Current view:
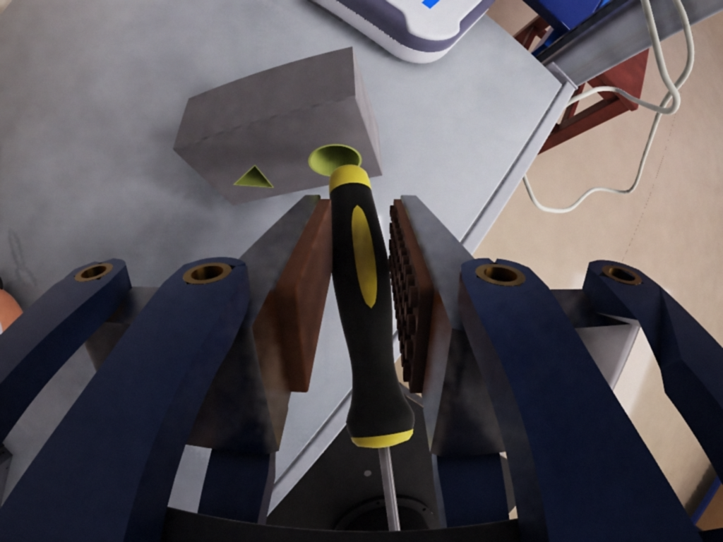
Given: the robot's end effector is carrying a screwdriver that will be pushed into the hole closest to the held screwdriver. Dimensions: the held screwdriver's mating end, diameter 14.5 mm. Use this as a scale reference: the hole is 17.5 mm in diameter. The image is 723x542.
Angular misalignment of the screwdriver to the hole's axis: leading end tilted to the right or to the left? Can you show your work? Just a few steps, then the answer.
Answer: Leading end at [347, 171]
50 mm back along its center line: [366, 319]
If it were straight, that would be at [353, 320]
The difference has a component of 13.1 px to the right
At about 3.6 px/mm, that's 13.1 / 3.6 = 3.6 mm
Its rear end leans asin(3.6 / 50) = 4° that way, so its leading end points to the left
Answer: left
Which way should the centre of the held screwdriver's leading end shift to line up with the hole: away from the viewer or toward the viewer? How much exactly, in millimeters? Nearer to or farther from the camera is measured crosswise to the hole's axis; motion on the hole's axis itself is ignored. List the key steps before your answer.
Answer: Leading end at [347, 171], hole at [335, 161]
Gap along the axis ≈ 9.1 mm
Pushed straight in, it lands at [346, 150]
Its miss has a component of 9.9 px toward the viewer
Scale that way ≈ 1.74 px/mm
Offset = 9.9 / 1.74 = 5.7 mm
Answer: away, 5.7 mm
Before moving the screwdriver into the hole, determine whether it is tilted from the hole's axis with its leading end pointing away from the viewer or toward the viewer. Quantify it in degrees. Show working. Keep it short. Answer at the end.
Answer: If it were straight, the screwdriver would be seen about 54° from end-on
It's seen about 53° from end-on
Its rear end leans 54 - 53 = 1° toward the viewer, so its leading end points away from the viewer
Answer: away, 1 degree
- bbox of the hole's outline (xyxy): [310, 145, 359, 175]
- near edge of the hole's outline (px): [334, 145]
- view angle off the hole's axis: 52 degrees
